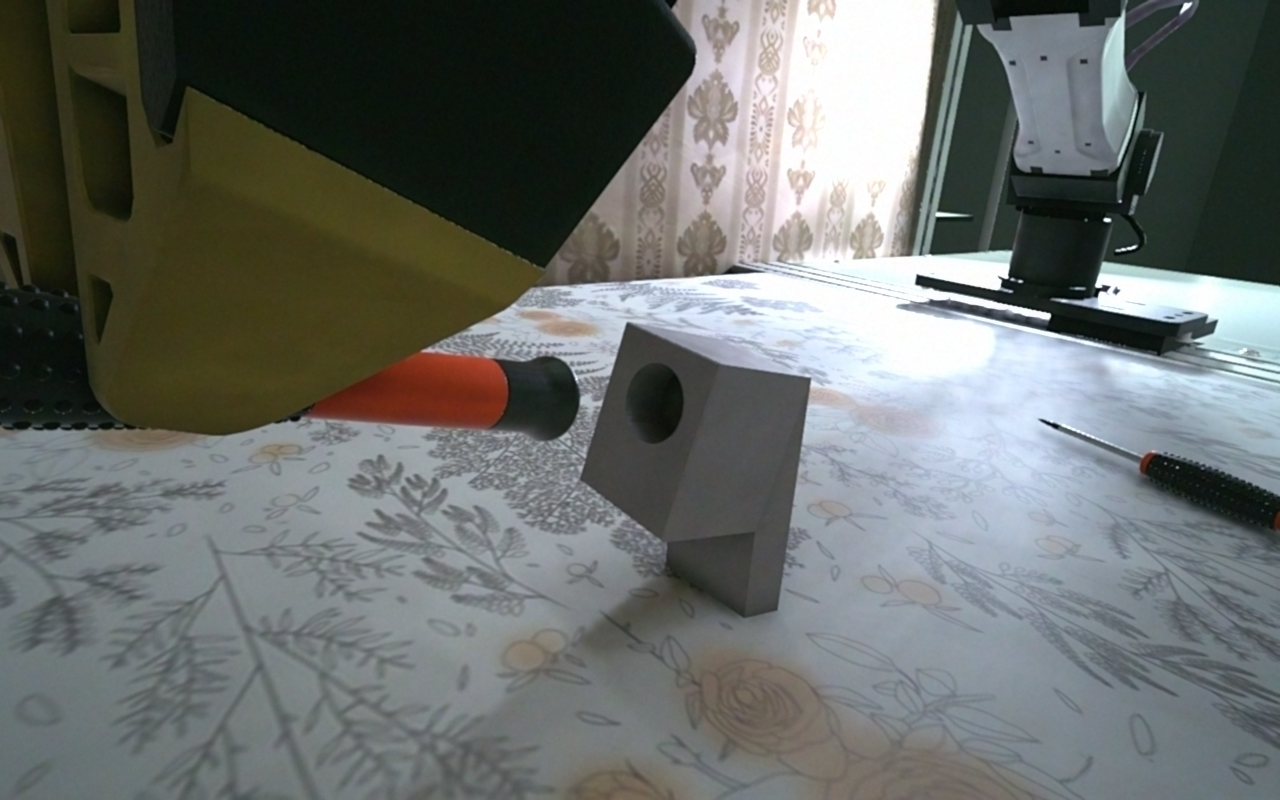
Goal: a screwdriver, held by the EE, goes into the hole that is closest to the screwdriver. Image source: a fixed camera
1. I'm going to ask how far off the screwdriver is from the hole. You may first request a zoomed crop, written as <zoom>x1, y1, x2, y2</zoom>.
<zoom>290, 190, 810, 710</zoom>
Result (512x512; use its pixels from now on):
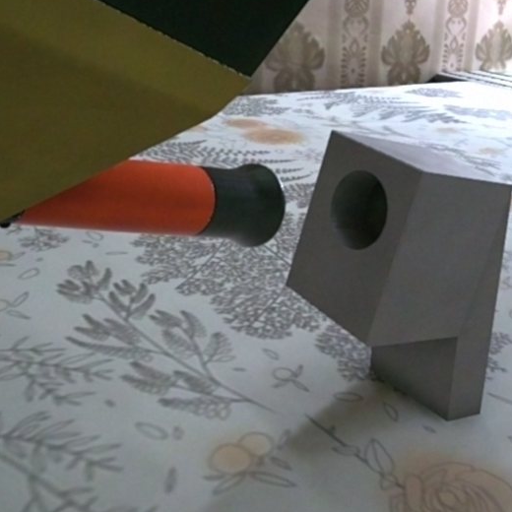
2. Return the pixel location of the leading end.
(257, 205)
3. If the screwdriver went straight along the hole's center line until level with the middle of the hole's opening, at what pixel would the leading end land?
(355, 213)
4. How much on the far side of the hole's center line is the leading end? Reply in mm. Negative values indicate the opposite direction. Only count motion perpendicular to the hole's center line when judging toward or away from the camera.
0.5
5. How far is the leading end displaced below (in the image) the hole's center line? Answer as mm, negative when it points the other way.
0.7
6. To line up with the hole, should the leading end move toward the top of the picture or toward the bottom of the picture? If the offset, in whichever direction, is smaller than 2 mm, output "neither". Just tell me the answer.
neither
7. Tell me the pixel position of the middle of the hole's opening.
(357, 209)
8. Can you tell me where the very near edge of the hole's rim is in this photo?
(387, 212)
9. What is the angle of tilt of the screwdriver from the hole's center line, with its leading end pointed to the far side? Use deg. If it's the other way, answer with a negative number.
11
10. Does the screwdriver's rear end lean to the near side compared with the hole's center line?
Yes
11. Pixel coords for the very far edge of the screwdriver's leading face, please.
(226, 203)
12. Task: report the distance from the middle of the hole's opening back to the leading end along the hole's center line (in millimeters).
26.4
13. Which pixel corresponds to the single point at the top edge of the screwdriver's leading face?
(260, 163)
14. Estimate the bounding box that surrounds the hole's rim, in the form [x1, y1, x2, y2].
[330, 170, 387, 250]
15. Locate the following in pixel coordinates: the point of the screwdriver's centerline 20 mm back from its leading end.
(175, 199)
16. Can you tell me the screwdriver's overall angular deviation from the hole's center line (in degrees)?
11
